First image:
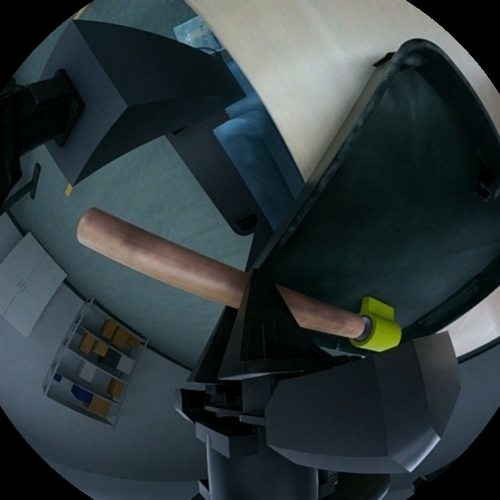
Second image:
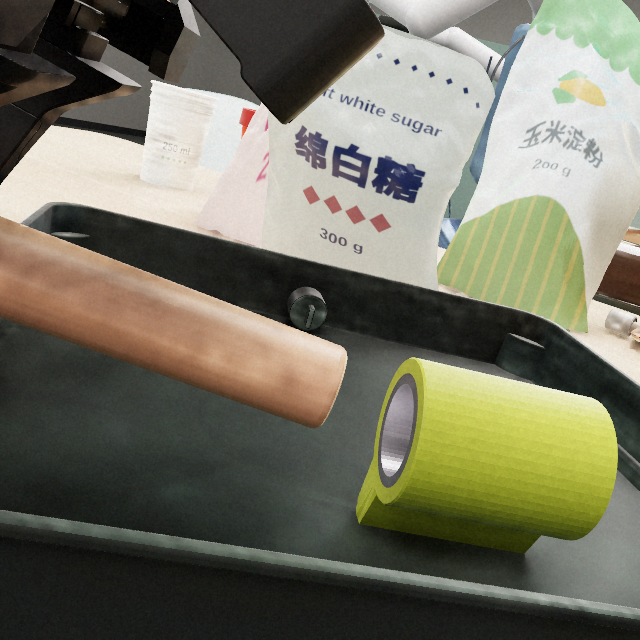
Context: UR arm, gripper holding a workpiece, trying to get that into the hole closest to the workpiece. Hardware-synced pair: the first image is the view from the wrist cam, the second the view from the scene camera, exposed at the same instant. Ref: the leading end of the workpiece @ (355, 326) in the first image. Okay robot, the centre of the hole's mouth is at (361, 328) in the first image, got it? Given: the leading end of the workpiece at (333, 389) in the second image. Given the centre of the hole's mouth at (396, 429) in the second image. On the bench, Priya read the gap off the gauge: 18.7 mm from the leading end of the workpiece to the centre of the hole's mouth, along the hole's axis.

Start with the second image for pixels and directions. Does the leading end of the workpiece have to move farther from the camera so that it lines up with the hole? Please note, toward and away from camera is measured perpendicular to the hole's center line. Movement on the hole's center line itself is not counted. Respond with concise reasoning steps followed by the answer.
The second image: leading end at (333, 389), hole at (396, 429)
The first image: leading end at (355, 326), hole at (361, 328)
Let g be the gap along the axis, d the offset away from the second image's camera, and s the offset downward in the second image
s ≈ -7.1 mm
In the second image it looks 19.1 mm out along the axis: 0.96 g + 0.29 d + 0.01 s = 19.1
In the first image it looks 0.0 mm across the axis (down is positive): -0.85 d - 0.52 s = 0.0
Solving: g = 18.7 mm, d = 4.3 mm
So: No
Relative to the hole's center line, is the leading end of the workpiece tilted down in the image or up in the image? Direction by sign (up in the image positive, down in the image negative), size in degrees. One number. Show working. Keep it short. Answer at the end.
Leading end at (333, 389)
50 mm back along its center line: (161, 326)
If it were straight, that would be at (153, 350)
The difference has a component of 25.9 px up in the image
At about 3.73 px/mm, that's 25.9 / 3.73 = 6.9 mm
Its back end leans asin(6.9 / 50) = 8° that way, so its leading end points down in the image
So: -8
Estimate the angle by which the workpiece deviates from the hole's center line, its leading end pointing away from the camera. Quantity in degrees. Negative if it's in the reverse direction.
-3
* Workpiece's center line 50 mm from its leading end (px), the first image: (323, 317)
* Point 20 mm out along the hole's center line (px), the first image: (349, 324)
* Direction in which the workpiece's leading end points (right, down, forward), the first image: [0.87, 0.38, 0.31]
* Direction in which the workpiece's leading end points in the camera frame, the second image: [0.93, 0.35, 0.10]
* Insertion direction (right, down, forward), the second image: [0.96, 0.22, 0.16]
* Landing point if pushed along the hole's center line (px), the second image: (397, 403)
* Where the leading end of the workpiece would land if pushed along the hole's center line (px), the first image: (367, 330)
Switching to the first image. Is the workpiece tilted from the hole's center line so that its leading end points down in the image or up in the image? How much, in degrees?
Up, 2 deg
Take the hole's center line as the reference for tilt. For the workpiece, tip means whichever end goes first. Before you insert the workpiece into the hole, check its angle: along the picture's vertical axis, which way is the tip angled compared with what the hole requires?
Up
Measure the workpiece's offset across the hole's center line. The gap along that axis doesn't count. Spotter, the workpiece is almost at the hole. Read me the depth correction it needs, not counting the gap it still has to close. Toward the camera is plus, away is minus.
-8.3 mm
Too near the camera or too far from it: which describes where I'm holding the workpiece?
Too near the camera.
